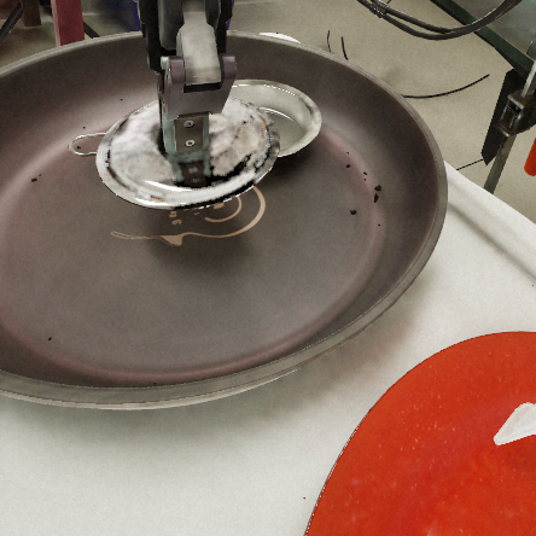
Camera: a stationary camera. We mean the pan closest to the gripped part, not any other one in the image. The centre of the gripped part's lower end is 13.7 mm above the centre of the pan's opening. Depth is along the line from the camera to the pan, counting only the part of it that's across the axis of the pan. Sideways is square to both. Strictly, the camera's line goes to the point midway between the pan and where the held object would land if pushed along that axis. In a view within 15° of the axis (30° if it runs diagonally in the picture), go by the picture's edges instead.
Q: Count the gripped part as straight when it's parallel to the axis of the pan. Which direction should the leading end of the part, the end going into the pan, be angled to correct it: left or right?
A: left
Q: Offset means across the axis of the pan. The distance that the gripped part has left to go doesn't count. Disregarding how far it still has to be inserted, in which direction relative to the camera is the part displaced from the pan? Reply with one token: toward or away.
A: toward
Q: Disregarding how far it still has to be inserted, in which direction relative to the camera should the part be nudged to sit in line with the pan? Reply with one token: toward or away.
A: away
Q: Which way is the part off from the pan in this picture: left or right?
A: left
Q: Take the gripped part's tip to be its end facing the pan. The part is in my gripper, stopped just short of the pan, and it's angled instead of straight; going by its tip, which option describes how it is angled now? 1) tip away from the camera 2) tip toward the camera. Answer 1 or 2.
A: 1
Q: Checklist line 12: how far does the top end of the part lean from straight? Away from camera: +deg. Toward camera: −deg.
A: -4.1°
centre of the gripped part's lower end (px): [194, 145]
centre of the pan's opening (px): [219, 146]
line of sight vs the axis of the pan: 48.7°
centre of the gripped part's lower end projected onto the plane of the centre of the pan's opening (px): [194, 162]
